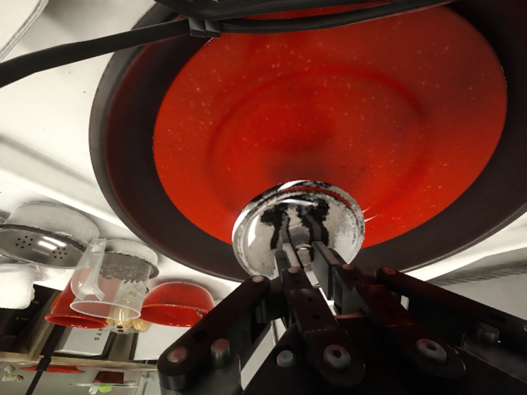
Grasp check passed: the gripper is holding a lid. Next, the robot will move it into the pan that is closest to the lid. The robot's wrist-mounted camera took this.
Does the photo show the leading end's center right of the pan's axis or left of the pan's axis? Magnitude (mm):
Left, 12.5 mm

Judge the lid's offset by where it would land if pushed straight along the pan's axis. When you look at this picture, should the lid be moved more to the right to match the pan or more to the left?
right

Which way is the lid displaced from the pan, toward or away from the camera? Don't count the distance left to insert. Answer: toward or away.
toward

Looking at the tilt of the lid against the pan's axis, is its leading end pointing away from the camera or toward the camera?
Away

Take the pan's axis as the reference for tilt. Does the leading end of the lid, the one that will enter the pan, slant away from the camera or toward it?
away
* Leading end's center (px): x=298, y=239
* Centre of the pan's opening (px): x=313, y=220
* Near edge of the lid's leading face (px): x=286, y=181
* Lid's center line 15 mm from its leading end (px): x=302, y=253
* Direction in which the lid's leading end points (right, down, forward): [-0.06, -0.47, 0.88]
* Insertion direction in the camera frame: [0.02, -0.77, 0.64]
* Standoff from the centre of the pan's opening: 18.7 mm
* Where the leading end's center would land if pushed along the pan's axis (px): x=296, y=218
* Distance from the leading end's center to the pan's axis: 13.1 mm
